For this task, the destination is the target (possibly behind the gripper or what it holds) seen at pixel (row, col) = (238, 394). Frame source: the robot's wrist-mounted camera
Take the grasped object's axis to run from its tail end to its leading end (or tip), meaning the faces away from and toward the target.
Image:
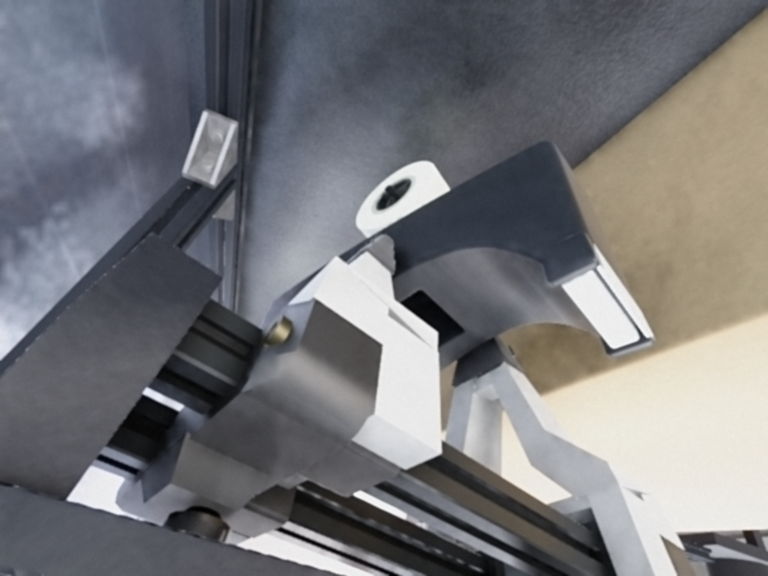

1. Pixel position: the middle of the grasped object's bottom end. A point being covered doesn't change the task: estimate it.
(406, 272)
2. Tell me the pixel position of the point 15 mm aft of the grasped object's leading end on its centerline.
(403, 294)
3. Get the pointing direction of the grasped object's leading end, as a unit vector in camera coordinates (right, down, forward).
[0.14, -0.67, 0.73]
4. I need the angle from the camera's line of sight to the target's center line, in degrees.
42°
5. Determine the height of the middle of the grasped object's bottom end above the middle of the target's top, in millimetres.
22.2 mm
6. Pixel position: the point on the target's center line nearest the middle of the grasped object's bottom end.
(385, 270)
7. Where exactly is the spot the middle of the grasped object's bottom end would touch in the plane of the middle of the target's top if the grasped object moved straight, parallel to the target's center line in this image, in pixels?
(413, 239)
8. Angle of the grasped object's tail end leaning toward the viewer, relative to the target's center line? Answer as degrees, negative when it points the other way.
7
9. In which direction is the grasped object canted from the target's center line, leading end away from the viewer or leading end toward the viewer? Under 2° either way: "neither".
away
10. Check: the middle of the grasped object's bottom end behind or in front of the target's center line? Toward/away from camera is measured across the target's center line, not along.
in front
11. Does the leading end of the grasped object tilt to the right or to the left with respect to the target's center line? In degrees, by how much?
left, 3°
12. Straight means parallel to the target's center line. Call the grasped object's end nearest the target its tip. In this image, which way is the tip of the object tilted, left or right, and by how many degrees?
Left, 3 degrees
